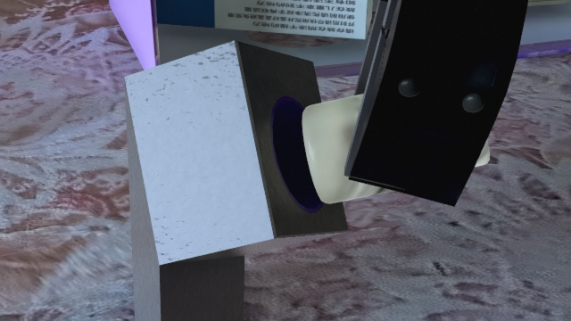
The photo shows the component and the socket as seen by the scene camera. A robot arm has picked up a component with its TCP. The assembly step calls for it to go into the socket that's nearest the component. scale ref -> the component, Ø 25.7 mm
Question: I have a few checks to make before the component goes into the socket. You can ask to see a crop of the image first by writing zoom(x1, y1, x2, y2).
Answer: zoom(200, 50, 440, 290)
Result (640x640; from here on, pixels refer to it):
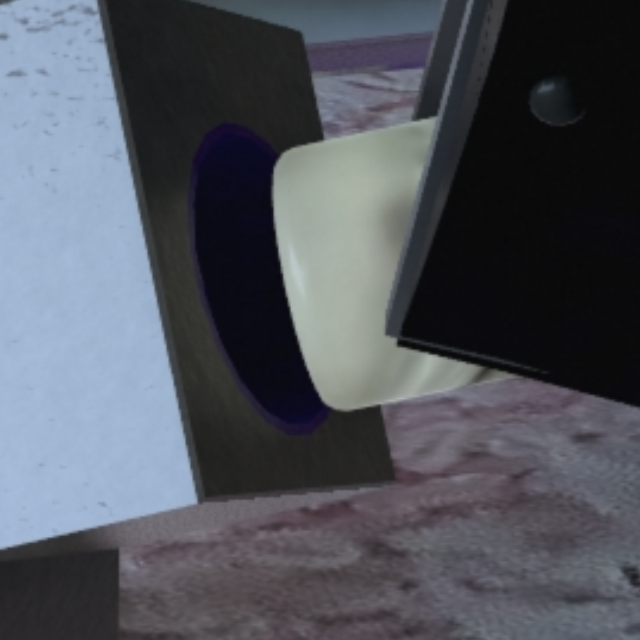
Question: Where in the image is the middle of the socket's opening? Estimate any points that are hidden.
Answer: [267, 278]
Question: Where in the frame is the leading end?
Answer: [300, 283]
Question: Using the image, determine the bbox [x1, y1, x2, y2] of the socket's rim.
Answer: [194, 133, 334, 423]
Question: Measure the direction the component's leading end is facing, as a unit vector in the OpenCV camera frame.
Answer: [-0.97, 0.20, 0.16]
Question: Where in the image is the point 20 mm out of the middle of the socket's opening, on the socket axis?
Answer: [453, 228]
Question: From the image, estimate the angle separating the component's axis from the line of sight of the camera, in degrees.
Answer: 82 degrees
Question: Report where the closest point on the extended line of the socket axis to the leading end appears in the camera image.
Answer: [302, 269]
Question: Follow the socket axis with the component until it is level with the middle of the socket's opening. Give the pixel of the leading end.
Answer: [265, 292]
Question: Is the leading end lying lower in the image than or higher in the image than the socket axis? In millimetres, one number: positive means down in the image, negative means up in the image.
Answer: +1
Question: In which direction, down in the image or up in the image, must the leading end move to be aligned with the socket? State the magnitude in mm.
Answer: up, 1 mm
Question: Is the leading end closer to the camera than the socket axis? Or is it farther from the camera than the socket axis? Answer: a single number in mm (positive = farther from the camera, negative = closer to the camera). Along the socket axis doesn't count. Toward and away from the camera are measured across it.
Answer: -1
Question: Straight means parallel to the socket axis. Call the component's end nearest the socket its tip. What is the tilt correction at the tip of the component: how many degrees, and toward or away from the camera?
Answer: 16° away from the camera
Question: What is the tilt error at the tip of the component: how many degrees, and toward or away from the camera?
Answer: 16° toward the camera
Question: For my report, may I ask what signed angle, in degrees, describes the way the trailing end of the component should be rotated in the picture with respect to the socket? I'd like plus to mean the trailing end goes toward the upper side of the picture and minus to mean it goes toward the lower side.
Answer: +3°
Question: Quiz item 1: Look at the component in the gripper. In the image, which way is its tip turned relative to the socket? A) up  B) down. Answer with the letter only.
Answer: A
